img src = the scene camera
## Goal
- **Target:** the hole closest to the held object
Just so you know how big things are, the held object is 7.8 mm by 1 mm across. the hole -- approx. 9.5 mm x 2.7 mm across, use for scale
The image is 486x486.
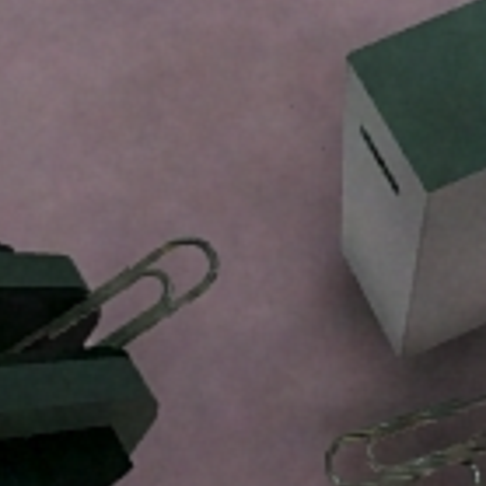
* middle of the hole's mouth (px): [379, 160]
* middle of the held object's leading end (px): [213, 248]
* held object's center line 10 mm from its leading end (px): [137, 298]
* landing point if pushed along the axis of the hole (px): [397, 169]
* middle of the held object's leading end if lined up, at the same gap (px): [203, 235]

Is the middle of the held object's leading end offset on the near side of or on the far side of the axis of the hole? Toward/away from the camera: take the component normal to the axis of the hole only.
near side

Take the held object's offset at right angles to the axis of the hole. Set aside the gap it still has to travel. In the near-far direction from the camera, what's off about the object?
It's too near the camera.

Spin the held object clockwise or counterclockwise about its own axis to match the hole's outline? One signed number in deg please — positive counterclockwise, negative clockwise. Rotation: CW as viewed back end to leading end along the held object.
-15

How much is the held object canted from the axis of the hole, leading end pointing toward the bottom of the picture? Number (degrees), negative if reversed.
-10

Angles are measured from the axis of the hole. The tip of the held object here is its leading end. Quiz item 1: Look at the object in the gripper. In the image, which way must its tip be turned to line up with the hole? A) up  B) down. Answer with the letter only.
B
